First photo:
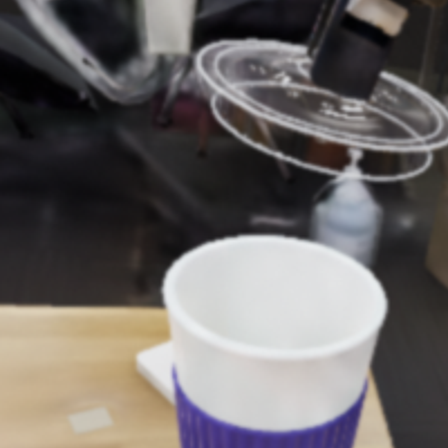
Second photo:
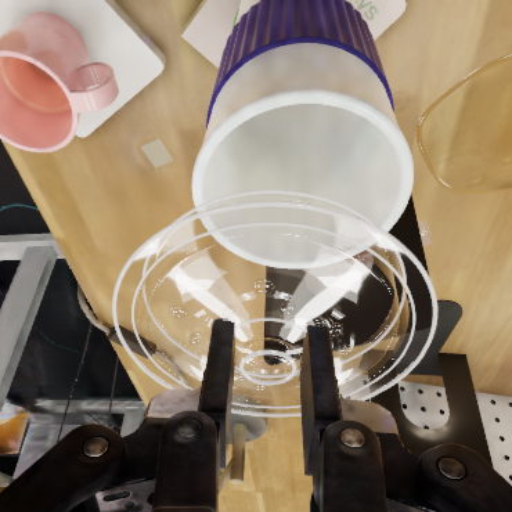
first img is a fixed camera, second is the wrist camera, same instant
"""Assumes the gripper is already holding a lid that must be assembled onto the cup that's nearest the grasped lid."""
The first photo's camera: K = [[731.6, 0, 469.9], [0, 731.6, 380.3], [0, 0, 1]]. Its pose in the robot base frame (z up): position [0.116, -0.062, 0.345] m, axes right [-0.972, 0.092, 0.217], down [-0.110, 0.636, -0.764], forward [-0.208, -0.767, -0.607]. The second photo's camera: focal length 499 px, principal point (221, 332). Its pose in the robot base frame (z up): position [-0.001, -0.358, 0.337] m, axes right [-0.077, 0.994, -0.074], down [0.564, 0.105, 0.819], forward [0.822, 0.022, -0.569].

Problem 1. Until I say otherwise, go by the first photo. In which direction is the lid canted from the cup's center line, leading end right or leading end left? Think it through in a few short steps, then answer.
Leading end at (326, 129)
10 mm back along its center line: (331, 103)
If it were straight, that would be at (328, 102)
The difference has a component of 2.5 px right
At about 2.78 px/mm, that's 2.5 / 2.78 = 0.9 mm
Its tail end leans asin(0.9 / 10) = 5° that way, so its leading end points left
Answer: Left
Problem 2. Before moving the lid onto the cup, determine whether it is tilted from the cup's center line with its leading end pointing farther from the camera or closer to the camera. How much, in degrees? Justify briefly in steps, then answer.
If it were straight, the lid would be seen about 69° from end-on
It's seen about 70° from end-on
Its tail end leans 70 - 69 = 1° farther from the camera, so its leading end points closer to the camera
Answer: Closer, 1°
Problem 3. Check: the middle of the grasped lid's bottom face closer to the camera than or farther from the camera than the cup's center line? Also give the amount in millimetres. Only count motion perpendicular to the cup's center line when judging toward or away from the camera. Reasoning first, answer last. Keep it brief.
The first photo: leading end at (326, 129), cup at (279, 288)
The second photo: leading end at (270, 299), cup at (299, 196)
Let g be the gap along the axis, d the offset away from the first photo's camera, and s the offset to the right in the first photo
s ≈ 12.6 mm
In the first photo it looks 61.5 mm out along the axis: 0.84 g + 0.55 d - 0.01 s = 61.5
In the second photo it looks -9.8 mm across the axis (right is positive): -0.98 d + 0.18 s = -9.8
Solving: g = 65.3 mm, d = 12.3 mm
Answer: Farther, 12.3 mm
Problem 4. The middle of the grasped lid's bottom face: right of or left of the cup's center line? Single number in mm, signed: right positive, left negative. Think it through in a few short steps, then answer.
Leading end at (326, 129), cup at (279, 288)
Gap along the axis ≈ 65.7 mm
Pushed straight on, it lands at (311, 276)
Its miss has a component of 30.5 px right
Scale that way ≈ 2.43 px/mm
Offset = 30.5 / 2.43 = 12.6 mm
Answer: +12.6
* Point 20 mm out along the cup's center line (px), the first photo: (282, 246)
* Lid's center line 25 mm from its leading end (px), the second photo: (268, 362)
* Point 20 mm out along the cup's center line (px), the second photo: (300, 230)
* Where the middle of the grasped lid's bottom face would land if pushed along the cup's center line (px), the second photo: (273, 169)
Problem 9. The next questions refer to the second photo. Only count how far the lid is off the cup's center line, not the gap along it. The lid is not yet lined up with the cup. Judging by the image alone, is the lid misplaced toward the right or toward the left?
Toward the left
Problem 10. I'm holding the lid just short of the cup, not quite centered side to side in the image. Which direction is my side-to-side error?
Leftward.
